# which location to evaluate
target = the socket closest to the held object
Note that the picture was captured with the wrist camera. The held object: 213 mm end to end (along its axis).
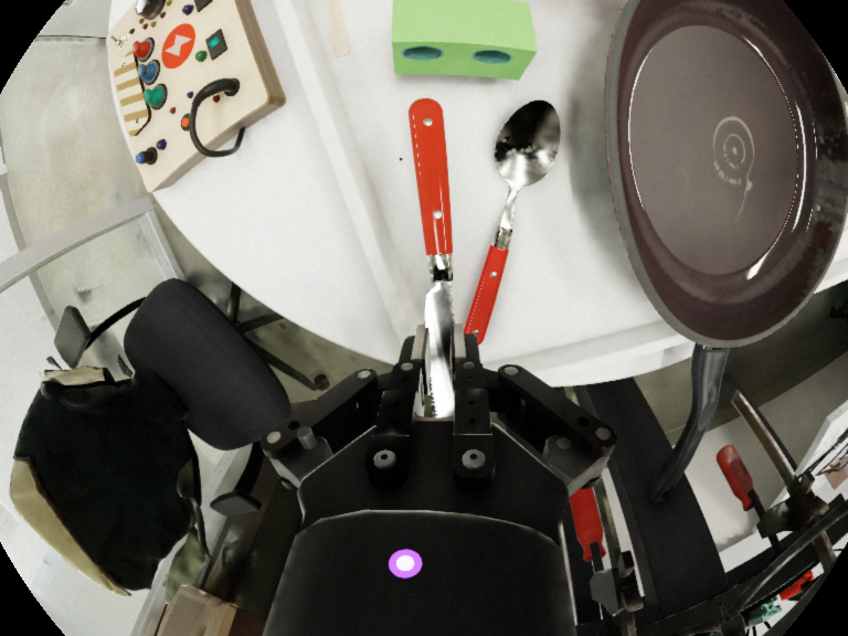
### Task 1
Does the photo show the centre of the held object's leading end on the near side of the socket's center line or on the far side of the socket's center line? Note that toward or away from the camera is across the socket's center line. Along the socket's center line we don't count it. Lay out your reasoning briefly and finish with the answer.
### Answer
Leading end at (424, 98), socket at (422, 53)
Gap along the axis ≈ 23.6 mm
Pushed straight in, it lands at (423, 64)
Its miss has a component of 11.4 px to the far side
Scale that way ≈ 0.93 px/mm
Offset = 11.4 / 0.93 = 12.3 mm
=> far side
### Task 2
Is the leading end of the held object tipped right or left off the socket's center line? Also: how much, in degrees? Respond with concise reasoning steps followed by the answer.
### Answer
Leading end at (424, 98)
50 mm back along its center line: (432, 183)
If it were straight, that would be at (425, 183)
The difference has a component of 7.5 px right
At about 1.93 px/mm, that's 7.5 / 1.93 = 3.9 mm
Its tail end leans asin(3.9 / 50) = 4° that way, so its leading end points left
=> left, 4 degrees
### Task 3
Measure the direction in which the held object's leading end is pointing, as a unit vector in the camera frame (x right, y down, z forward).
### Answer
[-0.09, -0.97, -0.21]
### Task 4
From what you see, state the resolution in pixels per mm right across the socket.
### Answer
1.9
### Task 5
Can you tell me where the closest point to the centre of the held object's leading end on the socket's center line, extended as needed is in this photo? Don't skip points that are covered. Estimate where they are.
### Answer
(423, 88)
